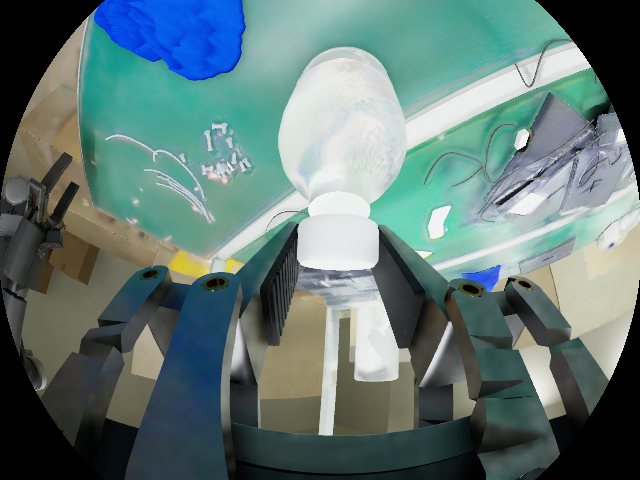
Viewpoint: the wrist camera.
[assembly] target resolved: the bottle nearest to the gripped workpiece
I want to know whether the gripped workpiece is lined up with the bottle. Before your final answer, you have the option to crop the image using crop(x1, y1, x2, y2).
crop(280, 150, 410, 280)
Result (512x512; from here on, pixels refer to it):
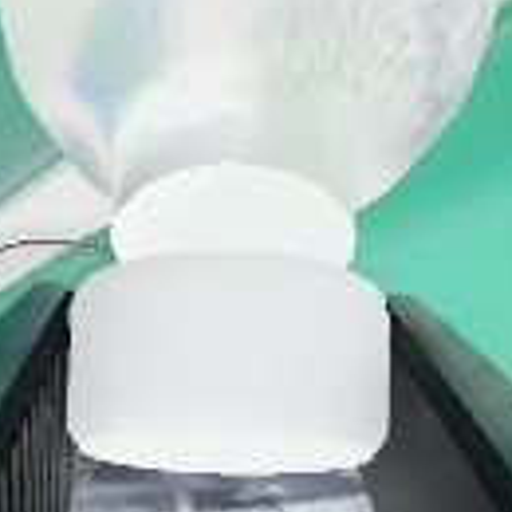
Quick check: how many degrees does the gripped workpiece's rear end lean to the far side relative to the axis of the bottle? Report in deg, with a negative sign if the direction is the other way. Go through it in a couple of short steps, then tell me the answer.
If it were straight, the gripped workpiece would be seen about 57° from end-on
It's seen about 72° from end-on
Its rear end leans 72 - 57 = 15° to the far side, so its leading end points to the near side
So: 15
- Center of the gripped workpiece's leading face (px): (229, 306)
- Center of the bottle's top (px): (233, 244)
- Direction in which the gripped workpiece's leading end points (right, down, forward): [0.04, -0.97, 0.25]
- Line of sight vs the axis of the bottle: 53°
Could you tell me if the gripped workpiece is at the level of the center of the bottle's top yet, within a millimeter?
No
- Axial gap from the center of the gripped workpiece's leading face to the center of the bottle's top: 10.8 mm
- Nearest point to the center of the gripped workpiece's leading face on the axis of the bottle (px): (232, 319)
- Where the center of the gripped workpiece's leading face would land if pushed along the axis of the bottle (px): (231, 231)
